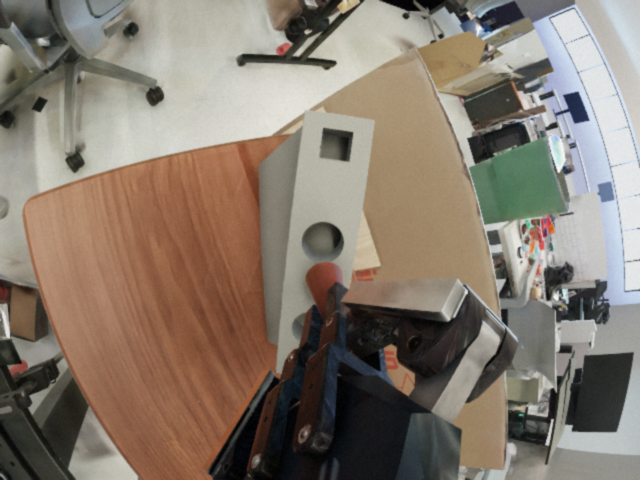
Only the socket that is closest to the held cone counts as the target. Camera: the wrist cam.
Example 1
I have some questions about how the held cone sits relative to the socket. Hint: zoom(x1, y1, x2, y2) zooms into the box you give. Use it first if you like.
zoom(230, 200, 390, 360)
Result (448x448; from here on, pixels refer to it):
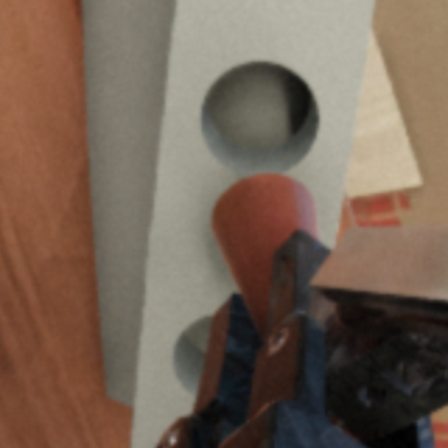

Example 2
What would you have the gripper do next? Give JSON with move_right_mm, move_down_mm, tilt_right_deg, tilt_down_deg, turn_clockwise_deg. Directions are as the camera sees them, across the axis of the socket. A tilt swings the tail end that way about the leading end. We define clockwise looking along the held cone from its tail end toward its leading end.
{"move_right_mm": -0.8, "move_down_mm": -19.0, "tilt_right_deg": -8, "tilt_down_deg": -16, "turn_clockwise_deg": 0}

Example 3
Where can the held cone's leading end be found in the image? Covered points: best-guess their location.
(264, 218)

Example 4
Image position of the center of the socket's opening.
(259, 120)

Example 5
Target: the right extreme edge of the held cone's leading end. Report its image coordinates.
(316, 213)

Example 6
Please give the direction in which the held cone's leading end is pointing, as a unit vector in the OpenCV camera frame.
[-0.15, -0.47, 0.87]

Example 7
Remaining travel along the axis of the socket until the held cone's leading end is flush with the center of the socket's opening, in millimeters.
Hard to tell when looking along the axis: about 3 to 24 mm. A side view would help.

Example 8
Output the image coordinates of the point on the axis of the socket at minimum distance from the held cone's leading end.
(261, 138)

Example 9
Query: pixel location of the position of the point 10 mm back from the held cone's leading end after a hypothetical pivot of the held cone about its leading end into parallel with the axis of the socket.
(265, 232)

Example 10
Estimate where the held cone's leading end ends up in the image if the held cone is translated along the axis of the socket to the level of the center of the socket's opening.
(262, 192)
